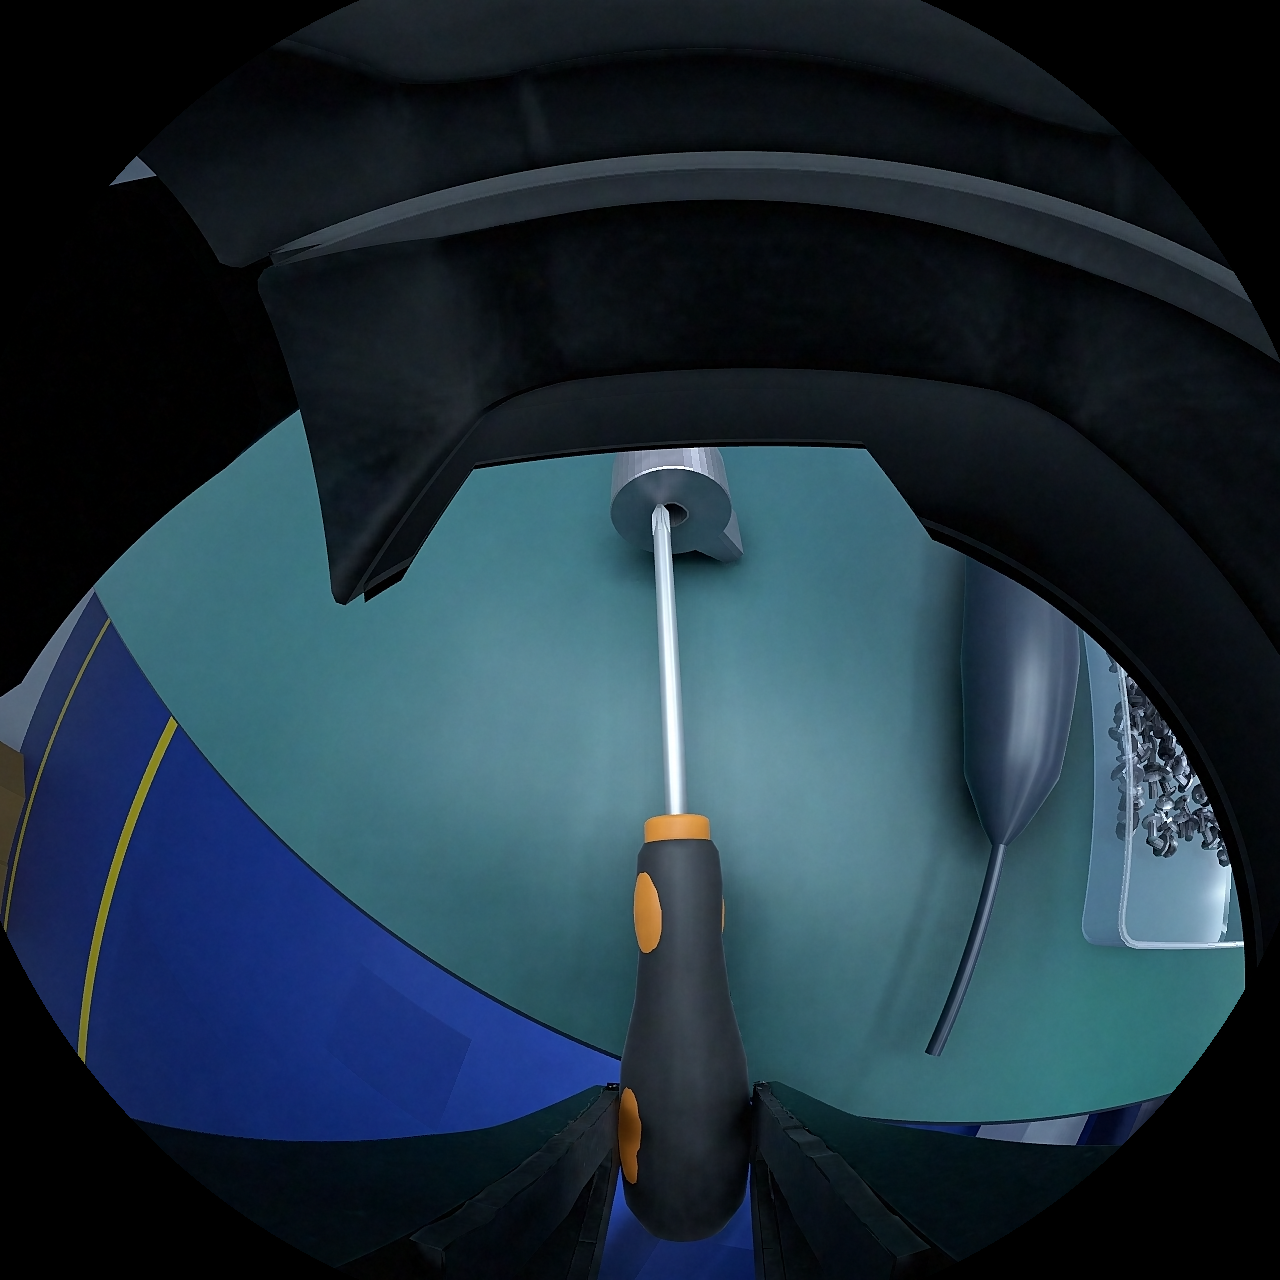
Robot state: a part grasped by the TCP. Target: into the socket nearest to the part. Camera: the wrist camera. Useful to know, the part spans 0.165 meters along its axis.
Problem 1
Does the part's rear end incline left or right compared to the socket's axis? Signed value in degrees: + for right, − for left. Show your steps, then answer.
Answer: Leading end at [659, 505]
50 mm back along its center line: [669, 674]
If it were straight, that would be at [666, 676]
The difference has a component of 3.6 px right
At about 4.9 px/mm, that's 3.6 / 4.9 = 0.7 mm
Its rear end leans asin(0.7 / 50) = 1° that way, so its leading end points left
Answer: 1

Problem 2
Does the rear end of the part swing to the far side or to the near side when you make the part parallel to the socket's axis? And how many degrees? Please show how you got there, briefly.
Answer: If it were straight, the part would be seen about 43° from end-on
It's seen about 42° from end-on
Its rear end leans 43 - 42 = 1° to the near side, so its leading end points to the far side
Answer: far side, 1°

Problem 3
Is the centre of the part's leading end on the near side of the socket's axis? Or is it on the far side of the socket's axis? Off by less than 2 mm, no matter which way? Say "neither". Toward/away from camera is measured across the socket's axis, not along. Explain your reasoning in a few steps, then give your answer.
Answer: Leading end at [659, 505], socket at [671, 514]
Gap along the axis ≈ 0.5 mm
Pushed straight in, it lands at [659, 504]
Its miss has a component of 11.0 px to the near side
Scale that way ≈ 2.67 px/mm
Offset = 11.0 / 2.67 = 4.1 mm
Answer: near side
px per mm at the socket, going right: 3.7
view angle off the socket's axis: 44°
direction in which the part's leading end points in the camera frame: [-0.02, -0.85, 0.52]
